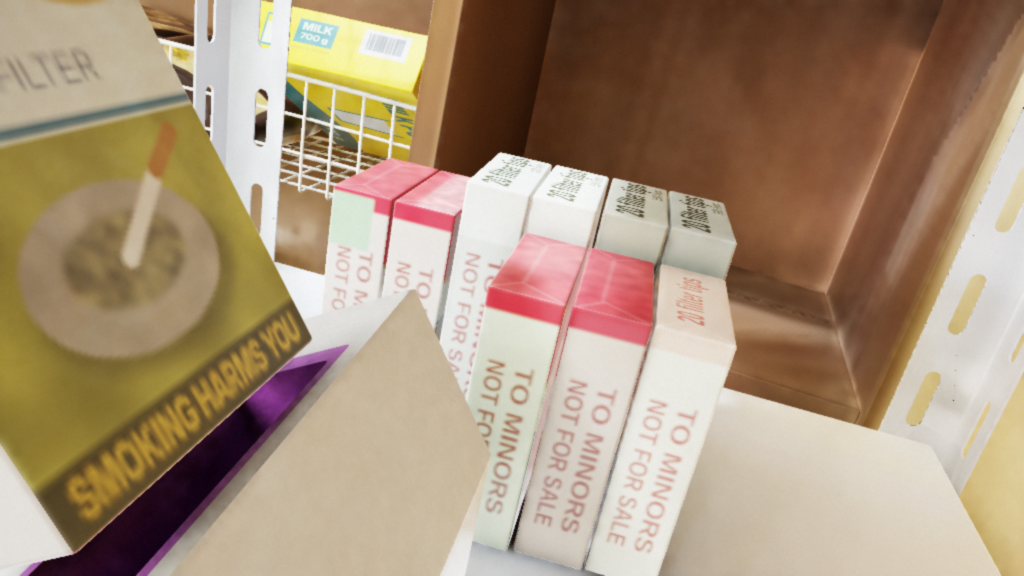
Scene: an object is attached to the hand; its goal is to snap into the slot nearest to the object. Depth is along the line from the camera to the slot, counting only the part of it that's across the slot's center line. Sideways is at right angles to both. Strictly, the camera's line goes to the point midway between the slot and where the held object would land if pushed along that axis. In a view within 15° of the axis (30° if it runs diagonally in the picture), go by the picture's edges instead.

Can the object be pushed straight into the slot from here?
Not yet. Swing the object's rear end 4° closer to the camera, pivoting on its leading end. Shift the object 5 mm farther from the camera. Then push it straight in.
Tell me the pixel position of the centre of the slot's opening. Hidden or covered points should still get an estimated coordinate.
(187, 465)
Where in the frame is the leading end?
(166, 439)
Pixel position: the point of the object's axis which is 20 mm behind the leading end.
(95, 320)
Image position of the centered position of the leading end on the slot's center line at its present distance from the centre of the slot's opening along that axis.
(164, 429)
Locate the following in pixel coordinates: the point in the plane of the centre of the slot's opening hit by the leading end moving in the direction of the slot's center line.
(190, 476)
